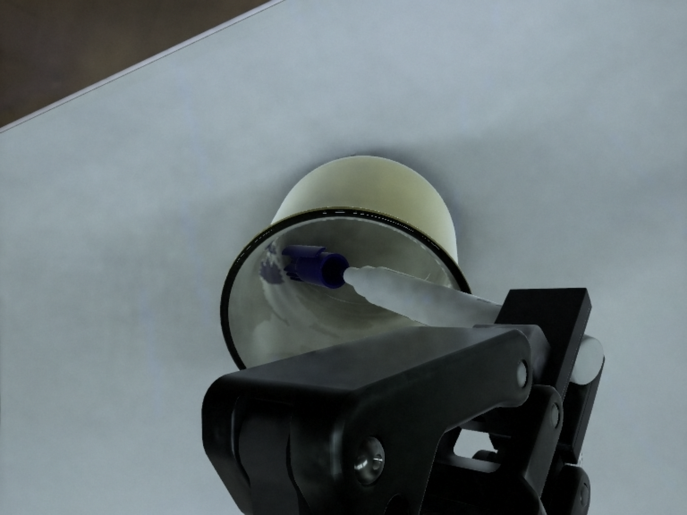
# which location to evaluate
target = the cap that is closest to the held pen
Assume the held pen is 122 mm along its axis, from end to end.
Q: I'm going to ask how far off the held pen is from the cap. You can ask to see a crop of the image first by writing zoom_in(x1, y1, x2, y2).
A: zoom_in(290, 210, 390, 310)
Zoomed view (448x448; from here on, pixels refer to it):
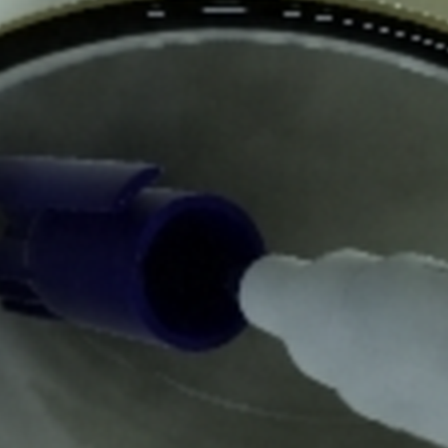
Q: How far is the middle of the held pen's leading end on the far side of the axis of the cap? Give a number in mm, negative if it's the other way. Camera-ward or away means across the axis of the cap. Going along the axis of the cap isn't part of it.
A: 0.2
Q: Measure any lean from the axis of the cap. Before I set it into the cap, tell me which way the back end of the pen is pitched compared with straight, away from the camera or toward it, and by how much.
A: Away from the camera by 2°
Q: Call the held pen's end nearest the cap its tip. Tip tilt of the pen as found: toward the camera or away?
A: As found, the tip is tilted 2° toward the camera.
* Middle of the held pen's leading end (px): (230, 276)
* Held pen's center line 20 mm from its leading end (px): (344, 318)
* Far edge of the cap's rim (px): (257, 282)
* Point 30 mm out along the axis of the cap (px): (368, 300)
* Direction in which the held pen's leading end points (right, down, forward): [-0.52, -0.17, 0.84]
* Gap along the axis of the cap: 5.4 mm
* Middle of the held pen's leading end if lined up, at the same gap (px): (228, 277)
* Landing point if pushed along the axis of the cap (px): (203, 272)
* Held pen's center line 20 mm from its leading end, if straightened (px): (342, 295)
